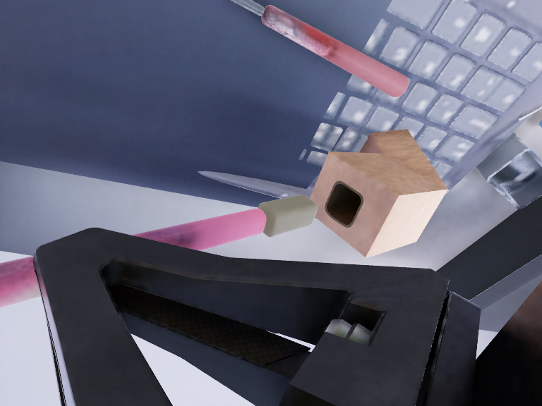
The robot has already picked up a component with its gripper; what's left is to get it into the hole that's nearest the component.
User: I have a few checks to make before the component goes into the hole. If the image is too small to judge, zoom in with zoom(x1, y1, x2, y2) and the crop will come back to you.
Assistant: zoom(210, 80, 430, 300)
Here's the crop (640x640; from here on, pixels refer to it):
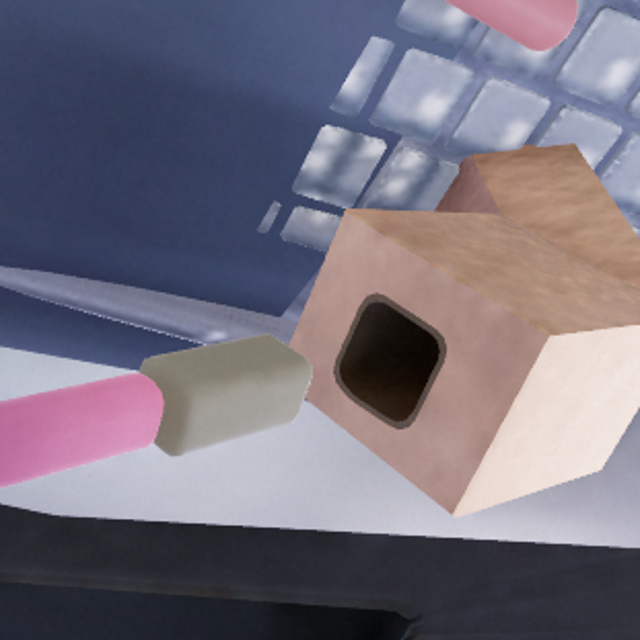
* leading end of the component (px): [281, 377]
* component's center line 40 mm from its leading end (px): [38, 440]
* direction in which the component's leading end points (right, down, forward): [0.72, -0.16, 0.68]
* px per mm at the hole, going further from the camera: 5.3
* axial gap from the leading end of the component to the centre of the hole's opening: 28.4 mm
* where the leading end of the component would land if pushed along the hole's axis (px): [404, 360]
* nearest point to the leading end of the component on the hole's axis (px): [263, 378]
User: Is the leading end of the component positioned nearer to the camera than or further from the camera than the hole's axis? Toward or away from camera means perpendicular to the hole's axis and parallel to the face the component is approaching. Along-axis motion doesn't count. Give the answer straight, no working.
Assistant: nearer
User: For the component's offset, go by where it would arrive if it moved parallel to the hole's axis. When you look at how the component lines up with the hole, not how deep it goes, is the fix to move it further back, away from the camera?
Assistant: Yes
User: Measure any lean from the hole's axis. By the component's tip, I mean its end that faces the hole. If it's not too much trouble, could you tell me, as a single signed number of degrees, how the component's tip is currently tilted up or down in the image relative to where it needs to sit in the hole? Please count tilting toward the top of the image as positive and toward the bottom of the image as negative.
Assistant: +5°
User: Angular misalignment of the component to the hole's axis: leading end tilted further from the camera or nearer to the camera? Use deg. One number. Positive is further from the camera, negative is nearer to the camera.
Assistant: 0
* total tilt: 5°
